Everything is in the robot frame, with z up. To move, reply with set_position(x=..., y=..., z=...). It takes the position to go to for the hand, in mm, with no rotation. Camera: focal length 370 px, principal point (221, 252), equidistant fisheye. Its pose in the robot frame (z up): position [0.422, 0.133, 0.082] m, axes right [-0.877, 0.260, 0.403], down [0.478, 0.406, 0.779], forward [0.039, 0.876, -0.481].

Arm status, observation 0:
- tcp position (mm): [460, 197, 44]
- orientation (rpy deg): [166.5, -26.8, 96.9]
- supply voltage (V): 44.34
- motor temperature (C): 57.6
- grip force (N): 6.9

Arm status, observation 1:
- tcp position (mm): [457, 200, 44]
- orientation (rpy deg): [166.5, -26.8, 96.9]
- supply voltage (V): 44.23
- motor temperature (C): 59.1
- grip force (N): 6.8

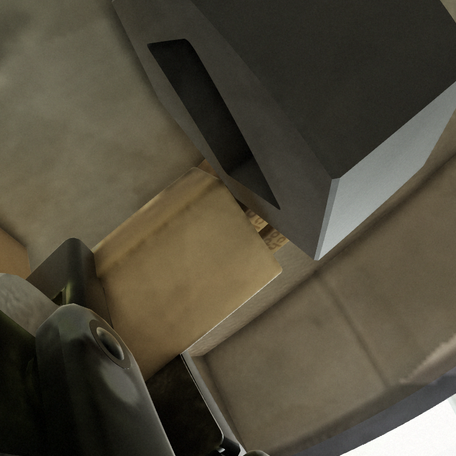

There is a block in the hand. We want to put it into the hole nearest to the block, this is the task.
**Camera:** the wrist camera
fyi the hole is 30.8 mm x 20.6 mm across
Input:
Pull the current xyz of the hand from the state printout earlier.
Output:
[457, 200, 44]
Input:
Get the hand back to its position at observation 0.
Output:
set_position(x=460, y=197, z=44)
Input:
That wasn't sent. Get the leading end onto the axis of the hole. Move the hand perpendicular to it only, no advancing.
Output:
set_position(x=458, y=177, z=41)
